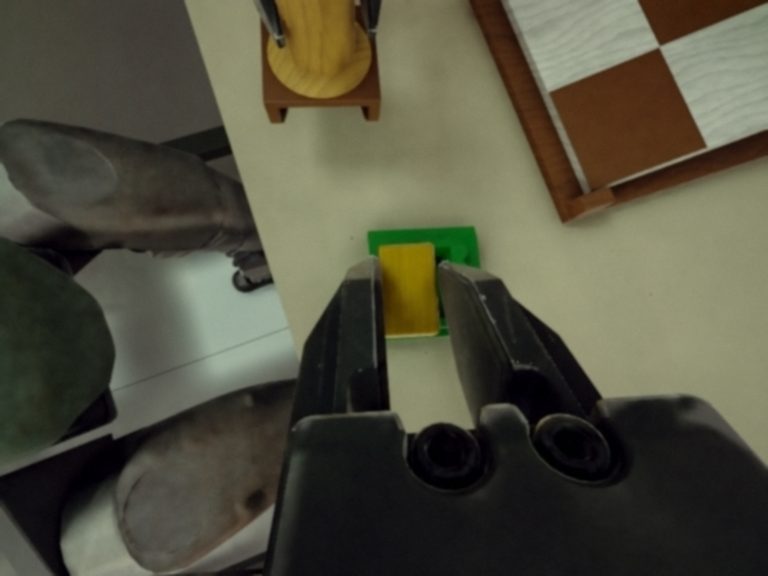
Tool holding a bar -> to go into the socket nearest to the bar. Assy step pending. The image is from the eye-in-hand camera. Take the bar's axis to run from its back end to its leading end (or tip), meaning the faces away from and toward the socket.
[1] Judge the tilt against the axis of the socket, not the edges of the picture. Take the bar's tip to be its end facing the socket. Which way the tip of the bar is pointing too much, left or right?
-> It points too much to the right.
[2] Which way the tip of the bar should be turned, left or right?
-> It should be turned to the left.
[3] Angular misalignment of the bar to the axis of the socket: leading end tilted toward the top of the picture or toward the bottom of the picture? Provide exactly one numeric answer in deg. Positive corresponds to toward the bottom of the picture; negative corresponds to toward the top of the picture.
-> 1
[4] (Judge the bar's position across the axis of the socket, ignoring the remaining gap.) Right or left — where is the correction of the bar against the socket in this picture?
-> Right
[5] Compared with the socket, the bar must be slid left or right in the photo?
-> Right
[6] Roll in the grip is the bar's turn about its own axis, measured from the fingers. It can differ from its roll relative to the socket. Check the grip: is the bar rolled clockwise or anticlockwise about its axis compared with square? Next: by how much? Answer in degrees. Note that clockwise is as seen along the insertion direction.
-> 0°
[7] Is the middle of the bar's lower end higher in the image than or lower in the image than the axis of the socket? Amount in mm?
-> 8 mm lower
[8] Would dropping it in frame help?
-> No
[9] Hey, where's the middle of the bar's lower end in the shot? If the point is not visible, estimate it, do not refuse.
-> (406, 295)
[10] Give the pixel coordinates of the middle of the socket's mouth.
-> (431, 282)
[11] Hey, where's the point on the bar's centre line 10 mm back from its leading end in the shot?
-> (407, 290)
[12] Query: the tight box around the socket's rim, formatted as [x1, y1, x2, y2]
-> [405, 246, 458, 320]
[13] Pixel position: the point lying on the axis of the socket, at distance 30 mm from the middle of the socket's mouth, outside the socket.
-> (451, 265)
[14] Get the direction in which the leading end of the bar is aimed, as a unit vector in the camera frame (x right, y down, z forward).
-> [0.01, 0.17, 0.99]
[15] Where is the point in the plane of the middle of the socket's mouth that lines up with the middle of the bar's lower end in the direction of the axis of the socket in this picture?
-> (398, 303)
